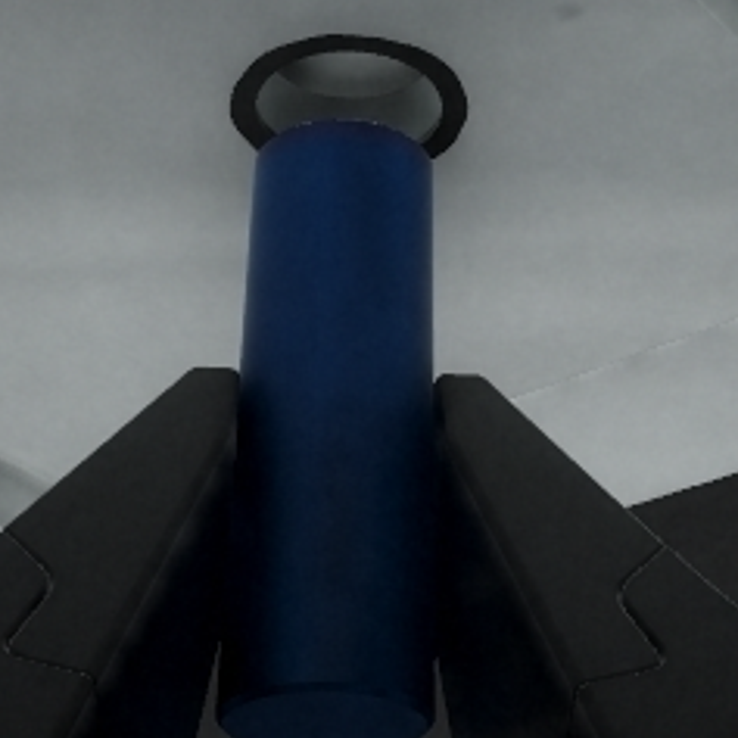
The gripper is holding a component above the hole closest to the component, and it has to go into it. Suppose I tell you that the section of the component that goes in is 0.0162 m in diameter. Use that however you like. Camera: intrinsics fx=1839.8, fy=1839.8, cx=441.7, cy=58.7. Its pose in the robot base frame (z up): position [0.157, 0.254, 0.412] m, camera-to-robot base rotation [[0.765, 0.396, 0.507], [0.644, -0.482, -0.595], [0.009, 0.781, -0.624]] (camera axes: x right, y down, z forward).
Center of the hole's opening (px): (349, 109)
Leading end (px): (343, 167)
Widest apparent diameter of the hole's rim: 187 px
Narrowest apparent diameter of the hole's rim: 112 px
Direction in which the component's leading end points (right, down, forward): [-0.01, -0.79, 0.61]
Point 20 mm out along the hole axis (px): (344, 296)
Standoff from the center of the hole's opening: 6.4 mm
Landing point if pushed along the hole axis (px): (345, 110)
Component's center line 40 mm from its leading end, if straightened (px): (331, 594)

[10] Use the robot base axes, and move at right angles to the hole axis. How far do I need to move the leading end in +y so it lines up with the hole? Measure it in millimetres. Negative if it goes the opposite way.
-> 0.3

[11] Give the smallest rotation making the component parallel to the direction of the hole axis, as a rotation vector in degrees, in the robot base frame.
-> [-1, -1, 0]

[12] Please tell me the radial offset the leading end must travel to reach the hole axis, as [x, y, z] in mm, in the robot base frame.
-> [0.2, 0.3, 0.0]

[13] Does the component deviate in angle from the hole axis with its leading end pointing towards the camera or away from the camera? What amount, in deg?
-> Towards, 1°

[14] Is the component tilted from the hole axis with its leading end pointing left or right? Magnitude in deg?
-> 0°

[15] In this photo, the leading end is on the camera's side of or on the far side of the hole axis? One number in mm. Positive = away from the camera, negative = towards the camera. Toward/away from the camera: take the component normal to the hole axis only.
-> 0.2
